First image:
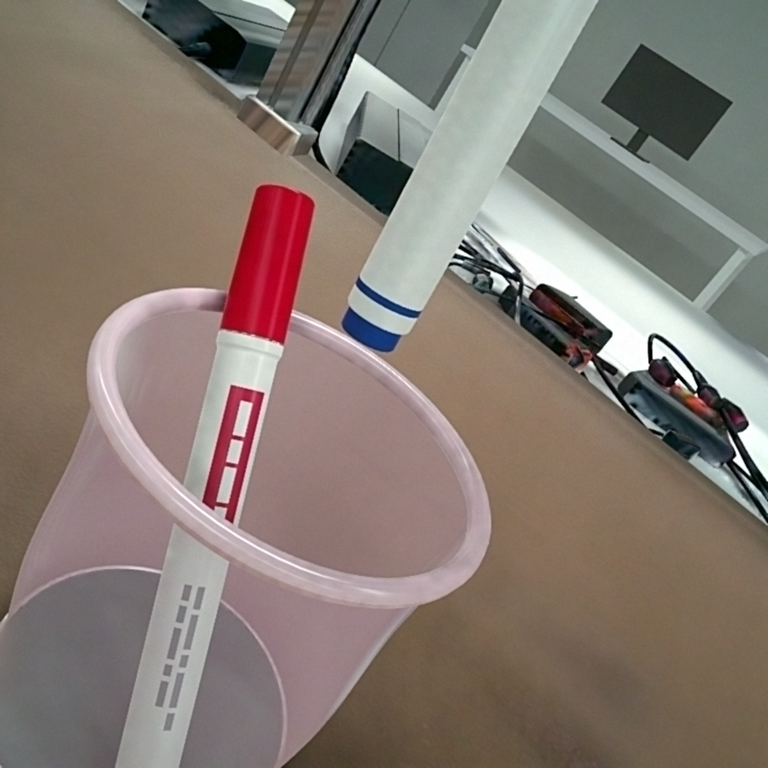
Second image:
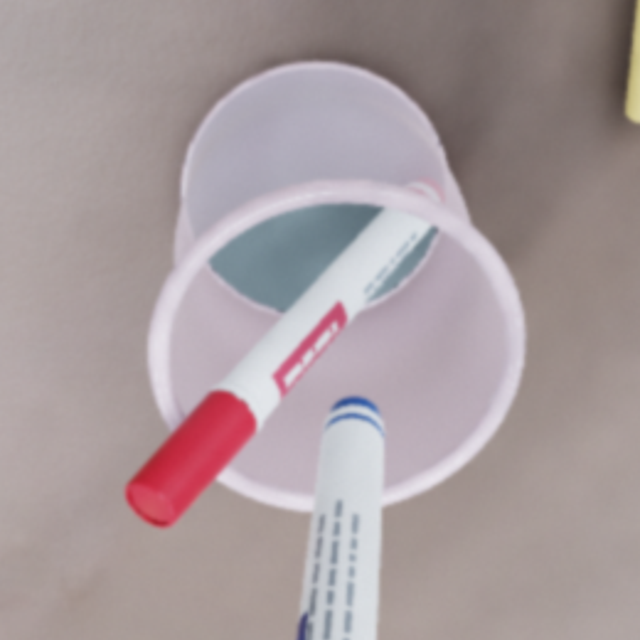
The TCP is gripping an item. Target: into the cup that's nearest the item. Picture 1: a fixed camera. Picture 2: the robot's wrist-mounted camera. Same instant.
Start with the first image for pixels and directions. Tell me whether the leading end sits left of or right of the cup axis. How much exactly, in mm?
0.6 mm right
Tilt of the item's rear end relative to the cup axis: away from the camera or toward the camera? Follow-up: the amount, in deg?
8° away
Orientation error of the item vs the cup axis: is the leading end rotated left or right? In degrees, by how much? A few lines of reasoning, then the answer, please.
Leading end at (366, 337)
50 mm back along its center line: (501, 90)
If it were straight, that would be at (517, 100)
The difference has a component of 19.8 px left
At about 5.99 px/mm, that's 19.8 / 5.99 = 3.3 mm
Its rear end leans asin(3.3 / 50) = 4° that way, so its leading end points right
Answer: 4° right
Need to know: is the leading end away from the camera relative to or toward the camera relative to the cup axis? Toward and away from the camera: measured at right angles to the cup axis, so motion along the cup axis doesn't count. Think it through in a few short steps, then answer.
The first image: leading end at (366, 337), cup at (313, 416)
The second image: leading end at (355, 417), cup at (340, 367)
Let g be the gap along the axis, d the offset away from the first image's camera, and s the offset to the right in the first image
s ≈ 0.6 mm
In the first image it looks 18.2 mm out along the axis: 0.86 g + 0.51 d = 18.2
In the second image it looks 1.4 mm across the axis (right is positive): -0.89 d + 0.45 s = 1.4
Solving: g = 21.9 mm, d = -1.3 mm
Answer: Toward
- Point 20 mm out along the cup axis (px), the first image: (360, 340)
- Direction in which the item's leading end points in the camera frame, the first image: [-0.47, 0.83, 0.31]
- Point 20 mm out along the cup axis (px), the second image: (348, 413)
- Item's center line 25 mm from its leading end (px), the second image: (349, 486)
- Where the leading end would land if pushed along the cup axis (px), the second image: (345, 366)
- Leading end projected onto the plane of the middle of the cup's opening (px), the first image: (313, 420)
